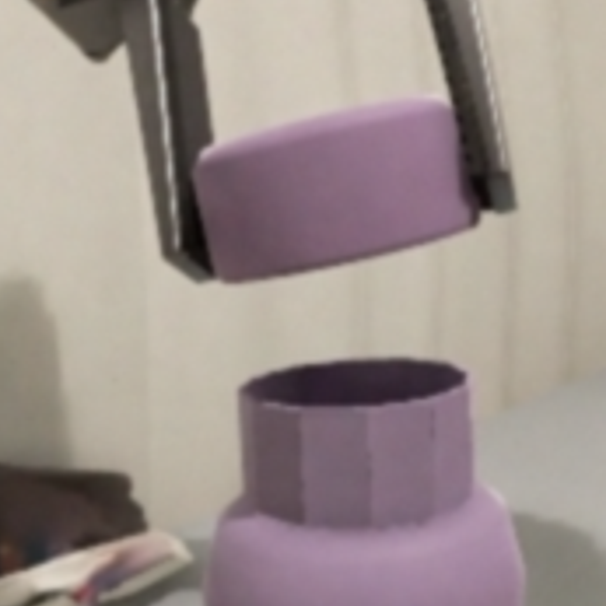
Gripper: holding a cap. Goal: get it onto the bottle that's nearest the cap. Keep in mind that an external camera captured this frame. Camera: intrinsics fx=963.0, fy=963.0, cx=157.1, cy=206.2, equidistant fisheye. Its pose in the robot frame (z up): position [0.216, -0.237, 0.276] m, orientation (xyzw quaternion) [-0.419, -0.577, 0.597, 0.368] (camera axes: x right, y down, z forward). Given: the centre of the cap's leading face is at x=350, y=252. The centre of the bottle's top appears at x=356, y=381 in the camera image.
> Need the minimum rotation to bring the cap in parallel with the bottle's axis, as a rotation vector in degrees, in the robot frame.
[-9, -1, 0]
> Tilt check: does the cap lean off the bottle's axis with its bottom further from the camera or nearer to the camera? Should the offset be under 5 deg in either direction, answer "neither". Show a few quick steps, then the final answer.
If it were straight, the cap would be seen about 85° from end-on
It's seen about 86° from end-on
Its back end leans 86 - 85 = 1° further from the camera, so its bottom points nearer to the camera
Answer: neither
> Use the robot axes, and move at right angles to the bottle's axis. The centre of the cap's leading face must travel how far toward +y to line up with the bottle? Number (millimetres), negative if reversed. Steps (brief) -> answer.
Move to the right ≈ 0.0 mm, along [-0.19, 0.98, 0.00]
Move further from the camera ≈ 0.3 mm, along [-0.98, -0.19, 0.00]
y: 0.0 × 0.98 + 0.3 × -0.19 = -0.1 mm
Answer: -0.1
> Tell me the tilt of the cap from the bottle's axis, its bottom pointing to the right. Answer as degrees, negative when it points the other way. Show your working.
Bottom at x=350, y=252
20 mm back along its center line: x=328, y=157
If it were straight, that would be at x=343, y=154
The difference has a component of 15.3 px to the left
At about 4.88 px/mm, that's 15.3 / 4.88 = 3.1 mm
Its back end leans asin(3.1 / 20) = 9° that way, so its bottom points to the right
Answer: +9
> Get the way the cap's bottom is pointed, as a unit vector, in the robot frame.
[-0.02, 0.16, -0.99]
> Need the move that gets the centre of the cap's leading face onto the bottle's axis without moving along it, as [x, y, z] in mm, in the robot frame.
[-0.3, -0.1, 0.0]
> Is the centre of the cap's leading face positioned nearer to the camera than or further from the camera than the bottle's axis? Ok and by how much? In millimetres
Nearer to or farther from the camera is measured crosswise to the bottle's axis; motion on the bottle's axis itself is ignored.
Hard to tell from this view: probably between 2.0 mm nearer and 13.0 mm further. I'd look again from closer, or from another side.
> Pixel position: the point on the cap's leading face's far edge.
x=349, y=244
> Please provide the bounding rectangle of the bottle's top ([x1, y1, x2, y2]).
[238, 358, 473, 410]
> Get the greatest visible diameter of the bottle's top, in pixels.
236 px
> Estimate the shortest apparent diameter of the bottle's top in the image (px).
50 px
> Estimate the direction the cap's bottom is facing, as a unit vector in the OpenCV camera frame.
[0.23, 0.97, -0.03]
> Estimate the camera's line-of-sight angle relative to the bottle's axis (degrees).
78 deg
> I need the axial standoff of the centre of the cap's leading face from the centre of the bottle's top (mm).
27.0 mm
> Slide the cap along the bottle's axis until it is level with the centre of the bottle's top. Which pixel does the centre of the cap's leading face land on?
x=357, y=381
